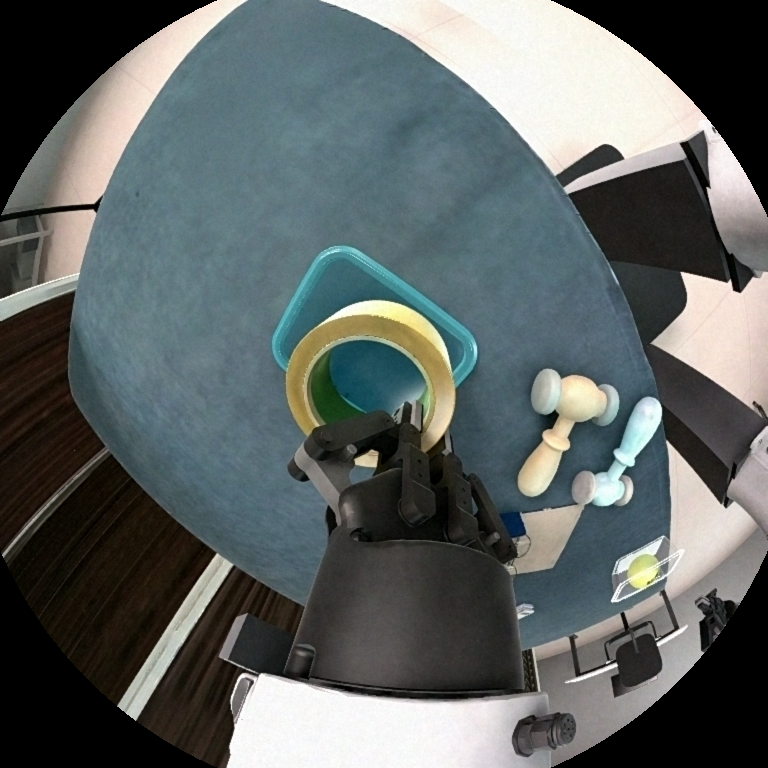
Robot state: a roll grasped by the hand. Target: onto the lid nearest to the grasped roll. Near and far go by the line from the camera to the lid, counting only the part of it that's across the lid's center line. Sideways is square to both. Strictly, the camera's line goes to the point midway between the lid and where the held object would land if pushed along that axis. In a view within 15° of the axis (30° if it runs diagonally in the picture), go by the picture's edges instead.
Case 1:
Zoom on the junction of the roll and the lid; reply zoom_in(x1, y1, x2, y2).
zoom_in(250, 150, 590, 490)
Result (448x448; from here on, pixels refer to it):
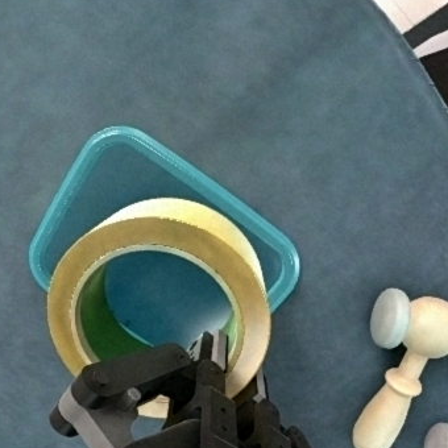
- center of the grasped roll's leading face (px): (168, 291)
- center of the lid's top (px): (154, 266)
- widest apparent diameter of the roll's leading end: 184 px
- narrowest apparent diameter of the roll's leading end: 168 px
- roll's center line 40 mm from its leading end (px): (156, 323)
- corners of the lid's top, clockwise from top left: (106, 117), (310, 264), (196, 389), (20, 272)
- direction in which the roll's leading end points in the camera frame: [0.13, -0.43, 0.90]
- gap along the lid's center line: 5.3 mm
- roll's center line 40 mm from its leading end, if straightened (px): (156, 323)
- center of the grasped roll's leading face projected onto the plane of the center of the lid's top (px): (170, 287)
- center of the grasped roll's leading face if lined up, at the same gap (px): (153, 269)
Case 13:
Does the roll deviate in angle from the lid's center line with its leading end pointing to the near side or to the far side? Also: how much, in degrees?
near side, 0.4°
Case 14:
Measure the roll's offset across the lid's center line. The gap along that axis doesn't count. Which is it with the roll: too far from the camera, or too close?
Too far from the camera, 8.1 mm.
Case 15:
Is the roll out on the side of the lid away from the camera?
Yes
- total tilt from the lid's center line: 0.4°
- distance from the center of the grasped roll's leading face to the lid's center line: 15.6 mm
